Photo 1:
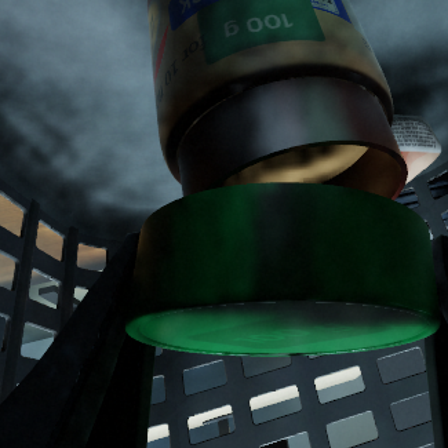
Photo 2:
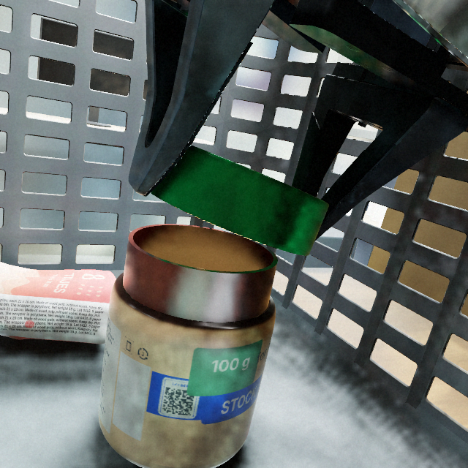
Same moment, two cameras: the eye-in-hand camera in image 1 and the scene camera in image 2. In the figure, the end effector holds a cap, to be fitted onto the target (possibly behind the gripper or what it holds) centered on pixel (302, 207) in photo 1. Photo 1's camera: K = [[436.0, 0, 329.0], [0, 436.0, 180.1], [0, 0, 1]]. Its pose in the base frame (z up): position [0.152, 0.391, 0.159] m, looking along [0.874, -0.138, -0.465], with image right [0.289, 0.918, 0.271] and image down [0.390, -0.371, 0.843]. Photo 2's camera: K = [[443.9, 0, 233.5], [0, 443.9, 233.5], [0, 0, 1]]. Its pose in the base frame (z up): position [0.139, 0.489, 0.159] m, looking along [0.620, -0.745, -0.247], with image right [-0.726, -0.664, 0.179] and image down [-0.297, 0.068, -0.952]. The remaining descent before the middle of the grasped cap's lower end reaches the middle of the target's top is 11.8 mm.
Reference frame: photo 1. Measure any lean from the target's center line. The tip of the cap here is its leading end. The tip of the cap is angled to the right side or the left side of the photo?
It is angled to the right side.
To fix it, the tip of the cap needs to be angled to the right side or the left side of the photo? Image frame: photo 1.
It needs to be angled to the left side.
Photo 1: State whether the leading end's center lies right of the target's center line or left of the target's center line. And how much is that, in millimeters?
5.9 mm left
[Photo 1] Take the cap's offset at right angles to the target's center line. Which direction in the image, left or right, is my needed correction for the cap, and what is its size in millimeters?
Right, 5.9 mm
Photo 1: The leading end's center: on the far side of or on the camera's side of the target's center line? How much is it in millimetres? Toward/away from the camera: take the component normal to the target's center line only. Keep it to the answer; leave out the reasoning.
4.6 mm to the camera's side
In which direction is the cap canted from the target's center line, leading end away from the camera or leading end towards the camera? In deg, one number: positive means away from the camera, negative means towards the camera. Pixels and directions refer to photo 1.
+1
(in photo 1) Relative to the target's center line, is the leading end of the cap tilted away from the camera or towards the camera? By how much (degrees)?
1° away
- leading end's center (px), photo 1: [289, 248]
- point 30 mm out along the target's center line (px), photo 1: [333, 319]
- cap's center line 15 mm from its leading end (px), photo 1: [288, 311]
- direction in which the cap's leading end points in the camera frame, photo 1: [-0.03, -0.87, 0.48]
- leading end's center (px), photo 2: [228, 220]
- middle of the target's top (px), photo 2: [204, 245]
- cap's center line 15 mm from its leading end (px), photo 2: [242, 184]
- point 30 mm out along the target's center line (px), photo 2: [217, 170]
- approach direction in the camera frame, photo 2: [-0.18, 0.95, 0.25]
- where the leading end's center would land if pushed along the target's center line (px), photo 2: [222, 249]
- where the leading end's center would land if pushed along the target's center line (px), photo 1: [278, 206]
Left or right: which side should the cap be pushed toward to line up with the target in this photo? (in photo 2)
left
